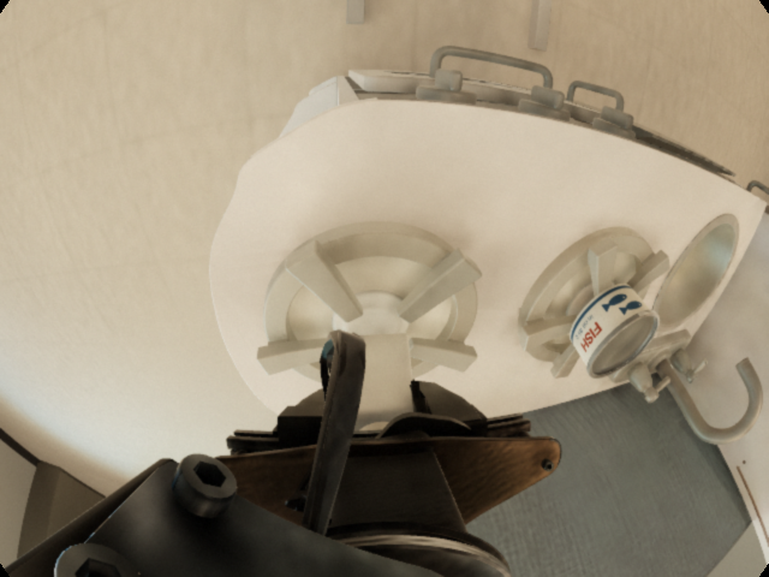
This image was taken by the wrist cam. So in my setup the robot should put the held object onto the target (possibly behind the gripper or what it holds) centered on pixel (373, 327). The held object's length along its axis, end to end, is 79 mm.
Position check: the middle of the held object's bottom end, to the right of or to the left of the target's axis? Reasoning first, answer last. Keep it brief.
Leading end at [375, 363], target at [373, 327]
Gap along the axis ≈ 23.5 mm
Pushed straight on, it lands at [370, 332]
Its miss has a component of 3.2 px to the left
Scale that way ≈ 1.67 px/mm
Offset = 3.2 / 1.67 = 1.9 mm
Final answer: Left
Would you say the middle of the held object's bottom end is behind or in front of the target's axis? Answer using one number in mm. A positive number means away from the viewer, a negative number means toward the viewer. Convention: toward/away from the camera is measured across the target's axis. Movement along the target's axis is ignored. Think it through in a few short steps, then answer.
Leading end at [375, 363], target at [373, 327]
Gap along the axis ≈ 23.5 mm
Pushed straight on, it lands at [370, 332]
Its miss has a component of 4.6 px away from the viewer
Scale that way ≈ 1.14 px/mm
Offset = 4.6 / 1.14 = 4.0 mm
Final answer: 4.0
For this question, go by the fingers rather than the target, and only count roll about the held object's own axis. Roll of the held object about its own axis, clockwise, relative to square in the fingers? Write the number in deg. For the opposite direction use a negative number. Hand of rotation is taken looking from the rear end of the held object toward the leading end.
2
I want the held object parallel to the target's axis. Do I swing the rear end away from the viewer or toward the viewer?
Away
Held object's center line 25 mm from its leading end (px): [377, 389]
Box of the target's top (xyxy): [344, 306, 401, 346]
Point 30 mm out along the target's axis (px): [379, 367]
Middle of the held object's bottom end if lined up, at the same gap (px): [377, 358]
